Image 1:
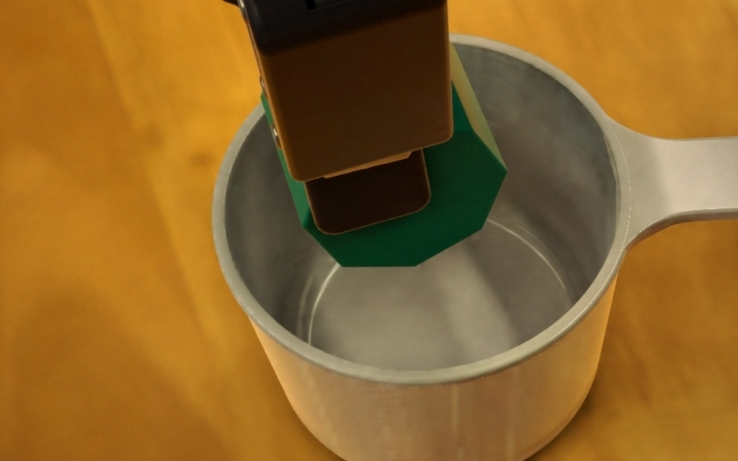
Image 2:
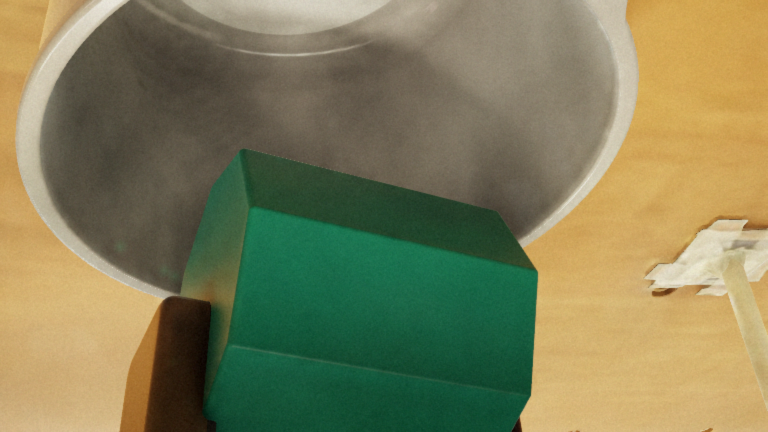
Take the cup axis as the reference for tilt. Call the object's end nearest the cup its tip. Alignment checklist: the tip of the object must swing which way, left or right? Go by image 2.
left
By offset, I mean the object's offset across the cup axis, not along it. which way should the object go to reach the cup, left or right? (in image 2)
left
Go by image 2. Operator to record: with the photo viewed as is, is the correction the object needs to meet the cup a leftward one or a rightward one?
Leftward
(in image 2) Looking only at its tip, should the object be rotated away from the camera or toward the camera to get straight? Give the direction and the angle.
Away from the camera, 15°
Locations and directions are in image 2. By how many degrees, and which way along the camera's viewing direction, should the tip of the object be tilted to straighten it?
15° away from the camera
